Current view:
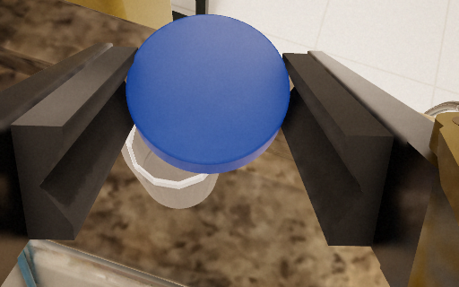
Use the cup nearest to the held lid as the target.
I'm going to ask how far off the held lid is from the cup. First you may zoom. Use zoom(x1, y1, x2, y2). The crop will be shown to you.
zoom(60, 0, 320, 260)
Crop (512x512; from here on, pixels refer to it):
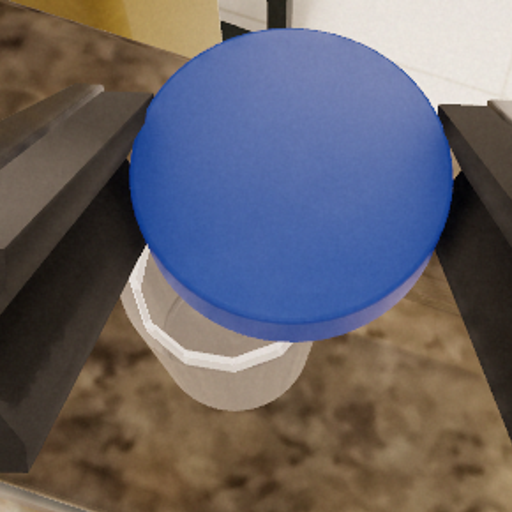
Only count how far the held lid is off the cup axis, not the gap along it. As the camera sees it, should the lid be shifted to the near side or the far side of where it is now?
the far side
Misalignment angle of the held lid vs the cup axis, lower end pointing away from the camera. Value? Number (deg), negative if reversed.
1.5
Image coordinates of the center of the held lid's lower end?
[292, 195]
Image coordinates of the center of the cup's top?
[226, 270]
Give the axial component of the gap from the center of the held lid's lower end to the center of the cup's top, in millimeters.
49.0 mm
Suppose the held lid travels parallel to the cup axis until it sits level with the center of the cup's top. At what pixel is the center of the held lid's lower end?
[286, 295]
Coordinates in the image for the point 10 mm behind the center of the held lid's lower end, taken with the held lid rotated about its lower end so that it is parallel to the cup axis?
[294, 165]
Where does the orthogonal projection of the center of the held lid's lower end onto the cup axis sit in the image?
[210, 162]
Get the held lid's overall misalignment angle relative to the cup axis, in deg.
2.1°
